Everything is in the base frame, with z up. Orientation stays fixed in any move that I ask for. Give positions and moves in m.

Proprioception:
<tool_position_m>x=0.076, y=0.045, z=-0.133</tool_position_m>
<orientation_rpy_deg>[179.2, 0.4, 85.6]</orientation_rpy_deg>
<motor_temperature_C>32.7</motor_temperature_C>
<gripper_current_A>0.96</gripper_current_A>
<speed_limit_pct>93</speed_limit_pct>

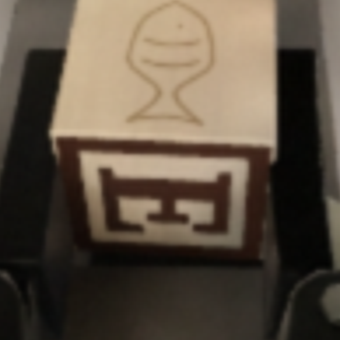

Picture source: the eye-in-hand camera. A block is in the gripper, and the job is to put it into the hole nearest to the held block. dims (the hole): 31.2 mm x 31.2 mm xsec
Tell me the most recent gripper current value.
0.96 A
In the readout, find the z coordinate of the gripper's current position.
-0.133
